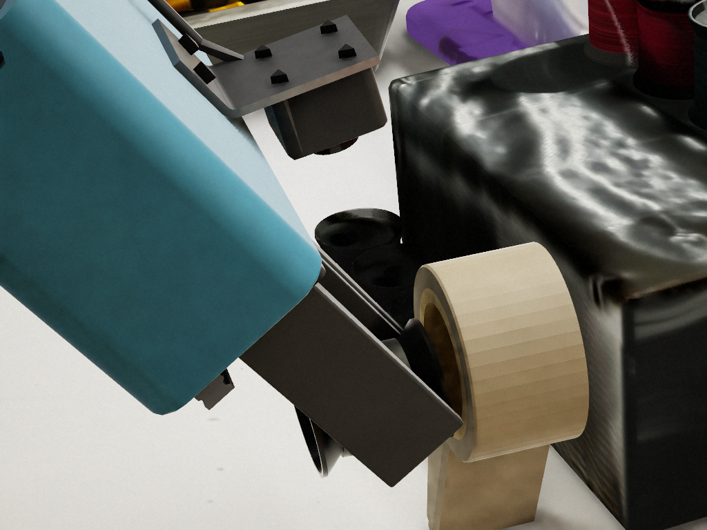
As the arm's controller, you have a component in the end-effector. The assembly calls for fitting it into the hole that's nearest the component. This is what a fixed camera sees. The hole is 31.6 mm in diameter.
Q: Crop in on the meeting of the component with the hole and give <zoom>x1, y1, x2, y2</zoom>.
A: <zoom>220, 220, 530, 530</zoom>
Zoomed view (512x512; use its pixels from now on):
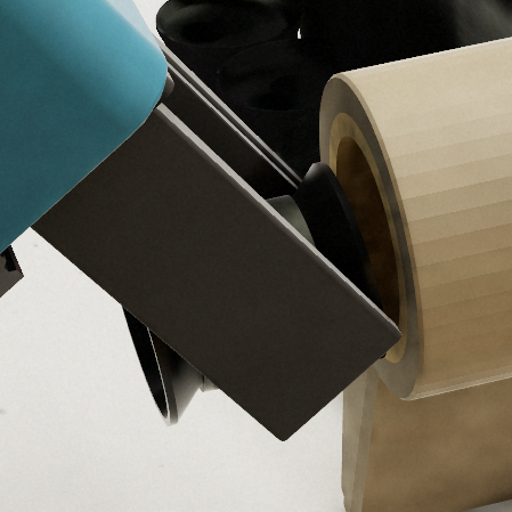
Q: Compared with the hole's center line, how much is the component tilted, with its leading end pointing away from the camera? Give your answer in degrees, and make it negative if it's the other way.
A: -3
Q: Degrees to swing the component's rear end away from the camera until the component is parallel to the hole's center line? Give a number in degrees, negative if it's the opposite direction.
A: -3
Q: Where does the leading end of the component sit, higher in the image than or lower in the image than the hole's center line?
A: lower
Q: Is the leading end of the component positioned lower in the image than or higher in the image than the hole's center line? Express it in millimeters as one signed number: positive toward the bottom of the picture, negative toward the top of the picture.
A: 2.7
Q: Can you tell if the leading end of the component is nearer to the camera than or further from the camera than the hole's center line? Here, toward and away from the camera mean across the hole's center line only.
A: nearer
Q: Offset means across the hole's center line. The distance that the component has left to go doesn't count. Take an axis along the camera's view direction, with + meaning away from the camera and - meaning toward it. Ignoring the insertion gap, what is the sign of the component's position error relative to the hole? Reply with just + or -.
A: -
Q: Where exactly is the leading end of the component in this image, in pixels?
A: (351, 259)
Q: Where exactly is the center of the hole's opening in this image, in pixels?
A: (367, 237)
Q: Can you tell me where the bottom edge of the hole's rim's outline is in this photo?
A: (389, 340)
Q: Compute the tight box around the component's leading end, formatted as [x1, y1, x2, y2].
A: [317, 161, 387, 357]
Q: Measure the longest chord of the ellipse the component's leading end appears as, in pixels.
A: 205 px
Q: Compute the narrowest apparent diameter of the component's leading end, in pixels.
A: 34 px
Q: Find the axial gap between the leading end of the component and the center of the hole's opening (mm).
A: 3.6 mm
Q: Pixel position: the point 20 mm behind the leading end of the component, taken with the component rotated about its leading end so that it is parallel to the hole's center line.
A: (224, 287)
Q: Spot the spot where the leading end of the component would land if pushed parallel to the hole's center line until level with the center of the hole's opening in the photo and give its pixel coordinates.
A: (374, 254)
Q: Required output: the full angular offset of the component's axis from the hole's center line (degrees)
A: 6°
